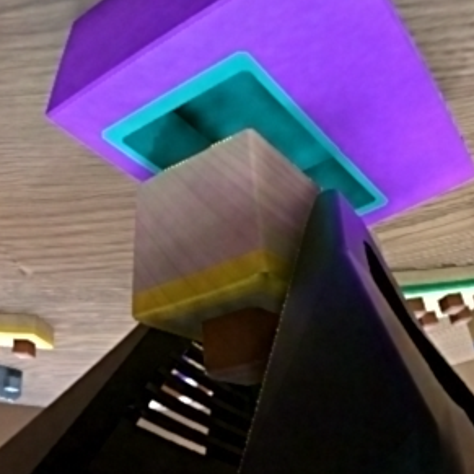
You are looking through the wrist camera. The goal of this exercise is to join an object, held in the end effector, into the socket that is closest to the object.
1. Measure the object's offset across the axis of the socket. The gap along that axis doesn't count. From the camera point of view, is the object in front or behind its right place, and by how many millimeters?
Behind, 2 mm

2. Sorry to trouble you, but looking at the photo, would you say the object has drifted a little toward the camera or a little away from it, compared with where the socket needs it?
away

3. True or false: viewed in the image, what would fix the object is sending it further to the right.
False

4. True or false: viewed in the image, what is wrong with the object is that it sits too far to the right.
True

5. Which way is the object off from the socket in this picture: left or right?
right
